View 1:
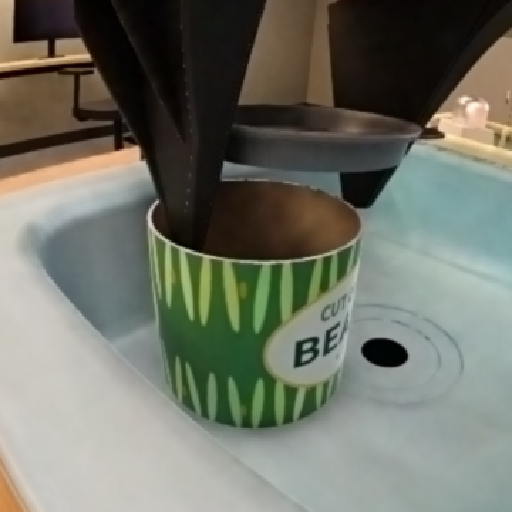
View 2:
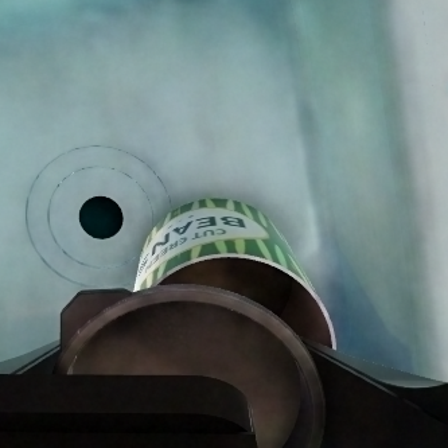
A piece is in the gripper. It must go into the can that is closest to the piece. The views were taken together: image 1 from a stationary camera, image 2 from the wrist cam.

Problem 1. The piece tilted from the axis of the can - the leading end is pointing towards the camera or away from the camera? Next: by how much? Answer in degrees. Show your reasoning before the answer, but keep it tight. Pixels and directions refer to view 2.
Leading end at (184,387)
10 mm back along its center line: (184,418)
If it were straight, that would be at (185,416)
The difference has a component of 1.9 px away from the camera
At about 3.9 px/mm, that's 1.9 / 3.9 = 0.5 mm
Its back end leans asin(0.5 / 10) = 3° that way, so its leading end points towards the camera
Answer: towards, 3°

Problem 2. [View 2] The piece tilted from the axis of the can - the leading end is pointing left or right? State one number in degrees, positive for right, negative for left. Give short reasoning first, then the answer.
Leading end at (184,387)
10 mm back along its center line: (184,418)
If it were straight, that would be at (185,416)
The difference has a component of 0.6 px left
At about 4.27 px/mm, that's 0.6 / 4.27 = 0.1 mm
Its back end leans asin(0.1 / 10) = 1° that way, so its leading end points right
Answer: 1

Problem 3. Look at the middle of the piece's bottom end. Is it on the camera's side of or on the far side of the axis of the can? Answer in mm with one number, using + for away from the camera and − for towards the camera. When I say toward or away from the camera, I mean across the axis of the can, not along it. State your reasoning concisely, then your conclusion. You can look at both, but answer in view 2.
View 2: leading end at (184,387), can at (229,354)
View 1: leading end at (302,148), can at (256,212)
Let g be the gap along the axis, d the offset away from view 2's camera, and s the offset to the right in view 2
s ≈ -12.8 mm
In view 2 it looks 6.2 mm out along the axis: 0.55 g + 0.83 d + 0.06 s = 6.2
In view 1 it looks 18.8 mm out along the axis: 0.93 g + 0.28 d - 0.24 s = 18.8
Solving: g = 18.0 mm, d = -3.5 mm
Answer: -3.5

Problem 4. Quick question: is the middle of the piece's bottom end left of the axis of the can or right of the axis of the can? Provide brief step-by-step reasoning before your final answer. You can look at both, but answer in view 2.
Leading end at (184,387), can at (229,354)
Gap along the axis ≈ 18.0 mm
Pushed straight in, it lands at (184,346)
Its miss has a component of 44.0 px left
Scale that way ≈ 3.44 px/mm
Offset = 44.0 / 3.44 = 12.8 mm
Answer: left
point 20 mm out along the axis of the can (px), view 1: (260,143)
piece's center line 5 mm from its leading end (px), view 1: (303,130)
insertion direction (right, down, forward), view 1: [-0.11, 0.90, 0.43]
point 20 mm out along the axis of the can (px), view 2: (237,402)
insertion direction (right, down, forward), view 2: [0.03, -0.14, 0.99]
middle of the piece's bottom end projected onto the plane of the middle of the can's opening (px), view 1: (297,206)

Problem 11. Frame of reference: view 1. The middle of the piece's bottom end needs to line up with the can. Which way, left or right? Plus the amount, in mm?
left, 11.7 mm

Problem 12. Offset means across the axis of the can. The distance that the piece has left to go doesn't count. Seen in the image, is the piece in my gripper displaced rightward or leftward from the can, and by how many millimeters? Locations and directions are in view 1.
Rightward, 11.7 mm
